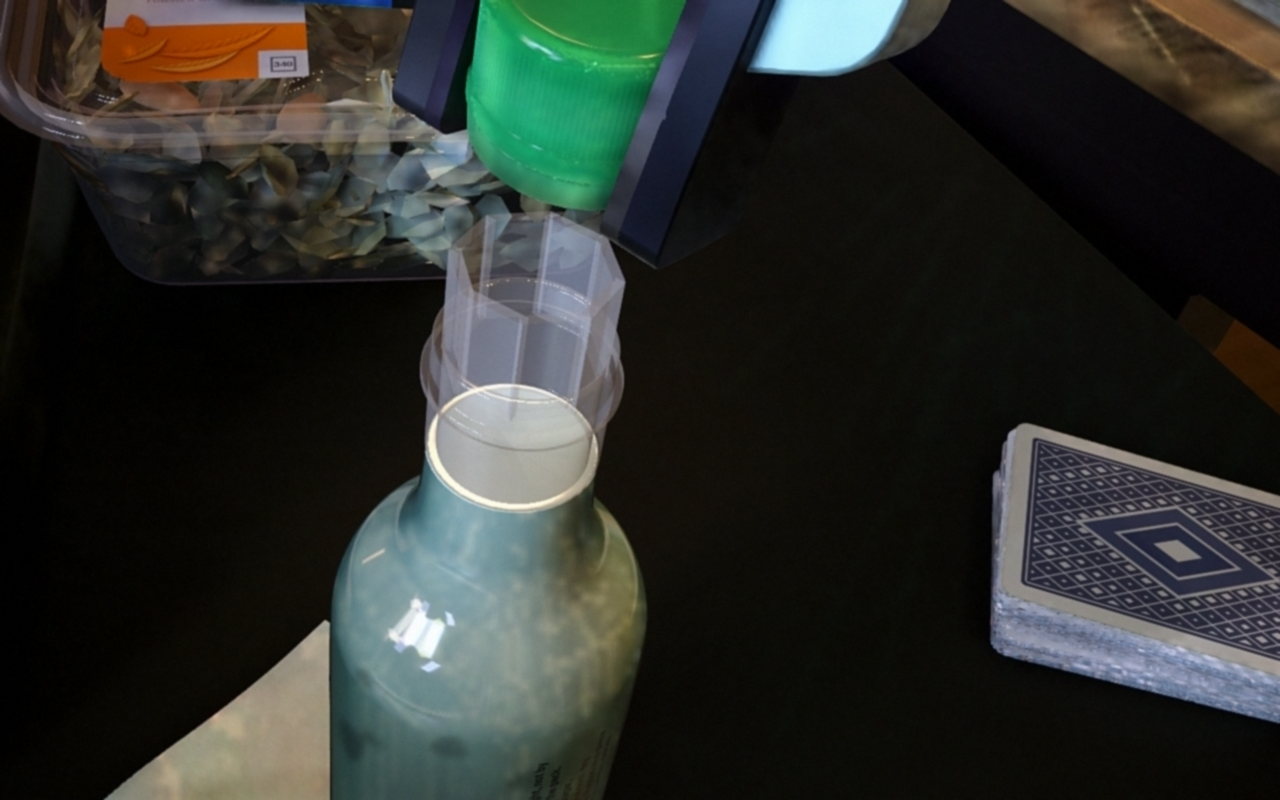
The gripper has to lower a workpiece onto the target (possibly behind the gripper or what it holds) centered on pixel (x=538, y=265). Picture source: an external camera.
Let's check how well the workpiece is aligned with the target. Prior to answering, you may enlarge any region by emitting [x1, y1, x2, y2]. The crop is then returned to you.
[300, 0, 780, 480]
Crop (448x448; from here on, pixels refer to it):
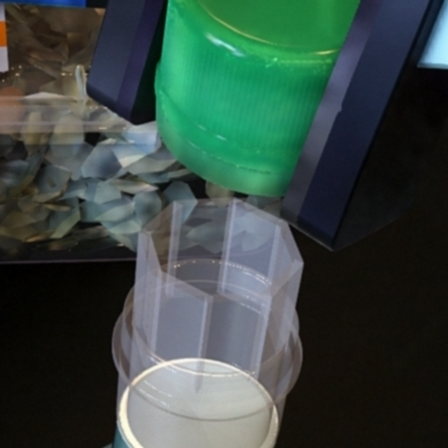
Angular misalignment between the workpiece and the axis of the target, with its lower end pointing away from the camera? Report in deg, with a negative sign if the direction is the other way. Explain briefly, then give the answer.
If it were straight, the workpiece would be seen about 55° from end-on
It's seen about 50° from end-on
Its top leans 55 - 50 = 5° towards the camera, so its lower end points away from the camera
So: +5
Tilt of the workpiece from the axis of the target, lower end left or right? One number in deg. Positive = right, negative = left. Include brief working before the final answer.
Lower end at (258, 126)
10 mm back along its center line: (271, 60)
If it were straight, that would be at (268, 55)
The difference has a component of 2.8 px right
At about 8.63 px/mm, that's 2.8 / 8.63 = 0.3 mm
Its top leans asin(0.3 / 10) = 2° that way, so its lower end points left
So: -2
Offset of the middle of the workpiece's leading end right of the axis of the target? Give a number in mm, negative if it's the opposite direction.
+2.4
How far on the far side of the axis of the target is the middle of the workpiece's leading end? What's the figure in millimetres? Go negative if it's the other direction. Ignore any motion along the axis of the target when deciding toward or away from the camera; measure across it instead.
+7.3
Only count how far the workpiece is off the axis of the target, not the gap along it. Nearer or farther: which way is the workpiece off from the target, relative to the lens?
Farther
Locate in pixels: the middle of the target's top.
(222, 247)
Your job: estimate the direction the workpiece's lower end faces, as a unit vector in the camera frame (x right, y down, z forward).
[-0.18, 0.63, 0.76]
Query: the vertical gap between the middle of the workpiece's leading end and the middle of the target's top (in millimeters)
13.7
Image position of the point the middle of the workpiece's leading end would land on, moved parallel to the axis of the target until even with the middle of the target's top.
(246, 214)
